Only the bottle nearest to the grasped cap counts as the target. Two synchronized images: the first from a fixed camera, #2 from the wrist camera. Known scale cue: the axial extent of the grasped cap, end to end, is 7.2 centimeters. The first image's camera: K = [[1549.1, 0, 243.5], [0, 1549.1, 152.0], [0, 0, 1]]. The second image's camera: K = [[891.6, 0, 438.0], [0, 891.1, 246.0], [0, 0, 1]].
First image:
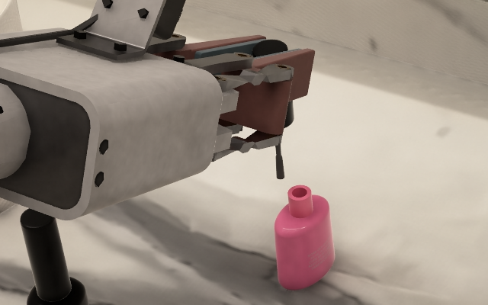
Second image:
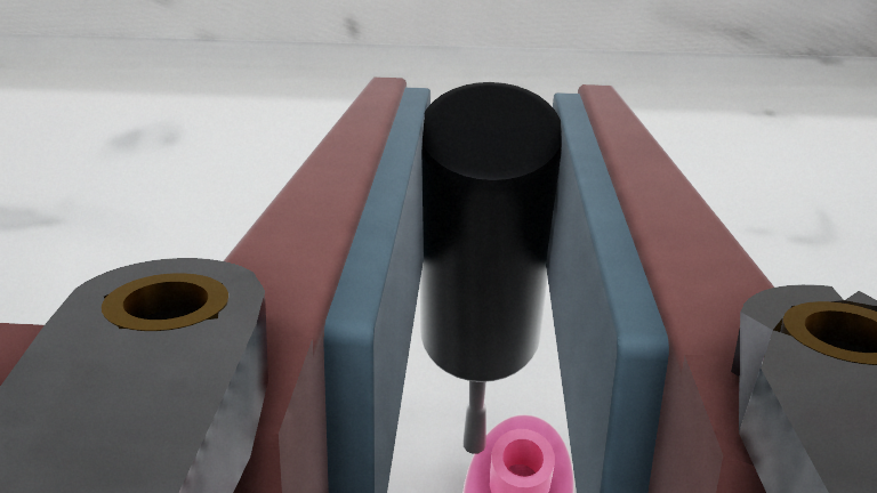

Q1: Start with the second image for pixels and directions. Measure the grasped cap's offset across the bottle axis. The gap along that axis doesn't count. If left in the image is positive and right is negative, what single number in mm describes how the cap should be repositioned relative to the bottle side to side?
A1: -8.5 mm

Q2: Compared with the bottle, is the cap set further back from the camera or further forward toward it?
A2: Further forward

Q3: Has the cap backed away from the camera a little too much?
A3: No
